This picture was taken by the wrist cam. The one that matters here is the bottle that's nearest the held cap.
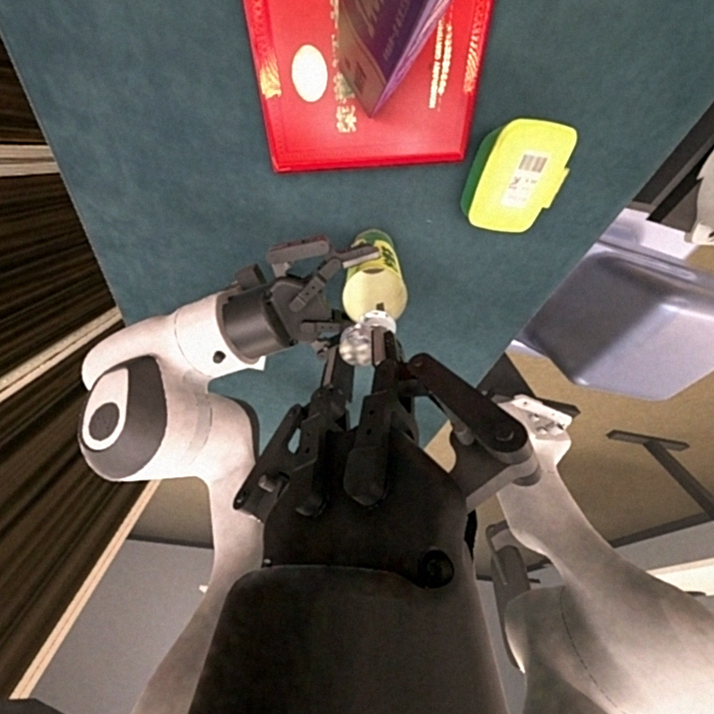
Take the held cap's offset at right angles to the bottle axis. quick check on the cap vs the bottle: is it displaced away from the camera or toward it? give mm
toward the camera, 6.8 mm
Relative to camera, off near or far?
Near
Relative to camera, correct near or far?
Far
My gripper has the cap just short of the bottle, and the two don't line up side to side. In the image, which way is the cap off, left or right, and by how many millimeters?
Left, 11.8 mm
